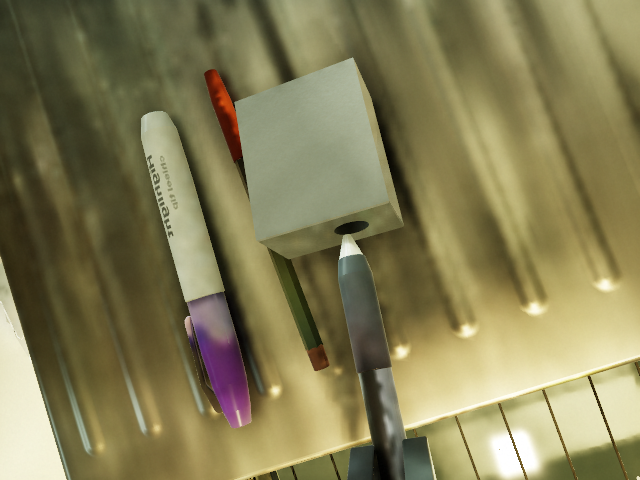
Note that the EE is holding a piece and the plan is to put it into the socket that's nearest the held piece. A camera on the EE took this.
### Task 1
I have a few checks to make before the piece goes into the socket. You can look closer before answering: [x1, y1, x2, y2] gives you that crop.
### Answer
[280, 200, 430, 350]
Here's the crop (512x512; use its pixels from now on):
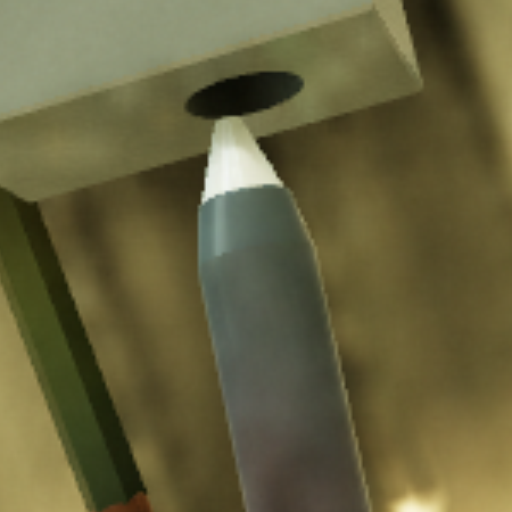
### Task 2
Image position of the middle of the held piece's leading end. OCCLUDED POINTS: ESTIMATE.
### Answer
(227, 119)
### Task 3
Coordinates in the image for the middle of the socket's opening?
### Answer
(244, 95)
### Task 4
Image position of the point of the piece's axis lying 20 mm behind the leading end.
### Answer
(269, 321)
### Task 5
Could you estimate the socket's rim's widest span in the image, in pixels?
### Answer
122
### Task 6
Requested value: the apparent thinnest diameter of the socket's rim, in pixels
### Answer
40
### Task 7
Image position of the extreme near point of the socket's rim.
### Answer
(240, 75)
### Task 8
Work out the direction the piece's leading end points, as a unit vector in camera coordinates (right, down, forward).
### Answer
[-0.18, -0.94, 0.30]
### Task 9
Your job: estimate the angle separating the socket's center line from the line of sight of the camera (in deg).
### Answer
71
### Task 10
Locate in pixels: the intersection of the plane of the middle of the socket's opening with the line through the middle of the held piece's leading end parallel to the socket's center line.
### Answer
(219, 82)
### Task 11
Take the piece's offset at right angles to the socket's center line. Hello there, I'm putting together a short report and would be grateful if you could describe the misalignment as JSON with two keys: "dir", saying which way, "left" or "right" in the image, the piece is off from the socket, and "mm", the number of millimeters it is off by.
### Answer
{"dir": "left", "mm": 2.1}
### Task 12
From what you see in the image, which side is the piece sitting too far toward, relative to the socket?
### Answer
The left
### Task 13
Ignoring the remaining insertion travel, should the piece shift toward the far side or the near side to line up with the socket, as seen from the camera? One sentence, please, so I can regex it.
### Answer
It should shift toward the far side.
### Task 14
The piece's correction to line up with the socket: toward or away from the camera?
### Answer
Away
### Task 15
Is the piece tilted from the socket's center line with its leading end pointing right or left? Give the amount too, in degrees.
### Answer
1 degree right
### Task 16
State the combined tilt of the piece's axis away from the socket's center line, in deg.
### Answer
1
